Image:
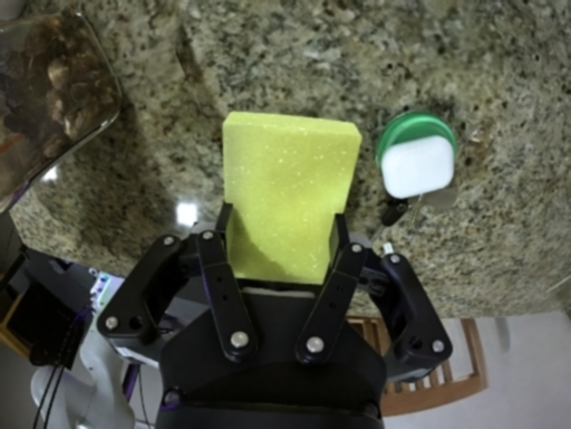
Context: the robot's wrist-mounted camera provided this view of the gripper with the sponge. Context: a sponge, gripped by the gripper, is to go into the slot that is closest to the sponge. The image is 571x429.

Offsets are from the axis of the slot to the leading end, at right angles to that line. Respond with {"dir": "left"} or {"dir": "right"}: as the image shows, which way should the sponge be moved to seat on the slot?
{"dir": "left"}
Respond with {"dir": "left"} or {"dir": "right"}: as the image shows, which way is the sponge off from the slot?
{"dir": "right"}
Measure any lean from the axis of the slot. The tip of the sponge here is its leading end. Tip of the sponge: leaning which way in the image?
Right
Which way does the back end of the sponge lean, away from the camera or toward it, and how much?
Toward the camera, 2 degrees.
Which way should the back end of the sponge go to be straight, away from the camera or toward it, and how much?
Away from the camera, 2 degrees.
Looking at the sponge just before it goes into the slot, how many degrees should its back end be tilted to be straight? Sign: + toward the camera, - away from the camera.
-2°
